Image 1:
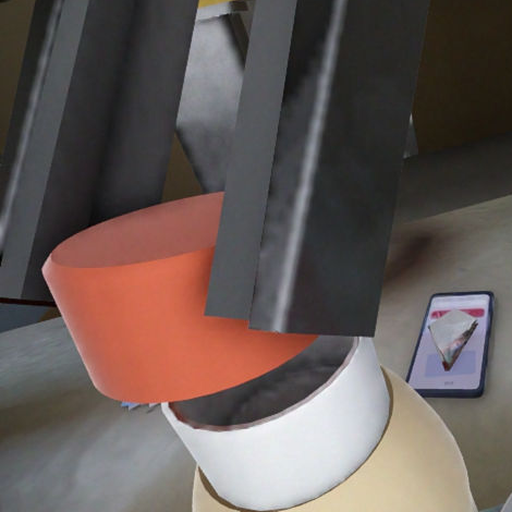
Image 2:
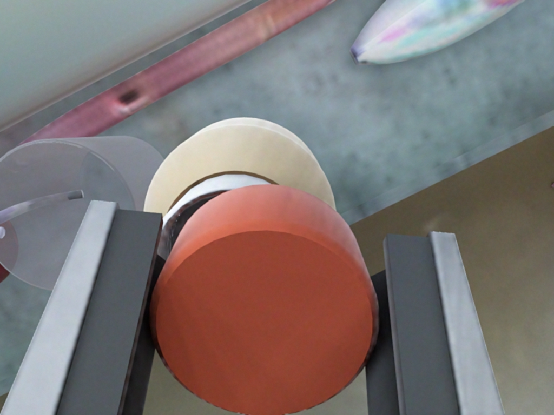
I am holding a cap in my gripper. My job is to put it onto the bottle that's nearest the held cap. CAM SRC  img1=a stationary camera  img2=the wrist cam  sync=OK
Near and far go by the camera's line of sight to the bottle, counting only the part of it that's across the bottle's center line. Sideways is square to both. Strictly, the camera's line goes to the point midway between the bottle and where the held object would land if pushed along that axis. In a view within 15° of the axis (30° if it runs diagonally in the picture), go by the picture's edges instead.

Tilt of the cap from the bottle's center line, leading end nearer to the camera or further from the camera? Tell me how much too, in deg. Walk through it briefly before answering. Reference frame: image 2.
If it were straight, the cap would be seen about 19° from end-on
It's seen about 28° from end-on
Its rear end leans 28 - 19 = 9° further from the camera, so its leading end points nearer to the camera
=> 9 deg nearer

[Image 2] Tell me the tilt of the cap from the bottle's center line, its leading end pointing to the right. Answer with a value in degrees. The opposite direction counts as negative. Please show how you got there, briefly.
Leading end at [266, 275]
20 mm back along its center line: [264, 330]
If it were straight, that would be at [268, 314]
The difference has a component of 2.6 px to the left
At about 5.86 px/mm, that's 2.6 / 5.86 = 0.4 mm
Its rear end leans asin(0.4 / 20) = 1° that way, so its leading end points to the right
=> 1

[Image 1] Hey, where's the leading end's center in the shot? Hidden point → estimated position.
[222, 326]

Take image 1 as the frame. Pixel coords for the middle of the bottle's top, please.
[266, 350]

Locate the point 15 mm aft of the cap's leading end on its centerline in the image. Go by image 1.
[196, 248]

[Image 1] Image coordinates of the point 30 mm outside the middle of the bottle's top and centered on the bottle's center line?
[193, 195]

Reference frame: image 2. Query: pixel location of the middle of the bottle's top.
[231, 266]

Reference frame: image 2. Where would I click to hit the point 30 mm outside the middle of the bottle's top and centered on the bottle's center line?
[220, 325]

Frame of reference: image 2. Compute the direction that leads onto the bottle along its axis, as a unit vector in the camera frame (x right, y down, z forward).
[-0.03, -0.19, 0.98]

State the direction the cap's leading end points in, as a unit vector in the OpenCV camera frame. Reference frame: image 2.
[0.00, -0.34, 0.94]

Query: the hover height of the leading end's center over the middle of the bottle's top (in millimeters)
4.8

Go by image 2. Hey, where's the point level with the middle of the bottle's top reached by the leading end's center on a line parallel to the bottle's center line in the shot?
[266, 268]

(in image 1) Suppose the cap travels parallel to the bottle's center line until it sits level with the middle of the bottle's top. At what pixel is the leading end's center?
[232, 347]

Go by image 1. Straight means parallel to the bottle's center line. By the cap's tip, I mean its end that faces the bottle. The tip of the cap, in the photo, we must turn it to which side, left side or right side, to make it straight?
right

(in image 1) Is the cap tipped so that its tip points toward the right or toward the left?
Its tip points toward the left.
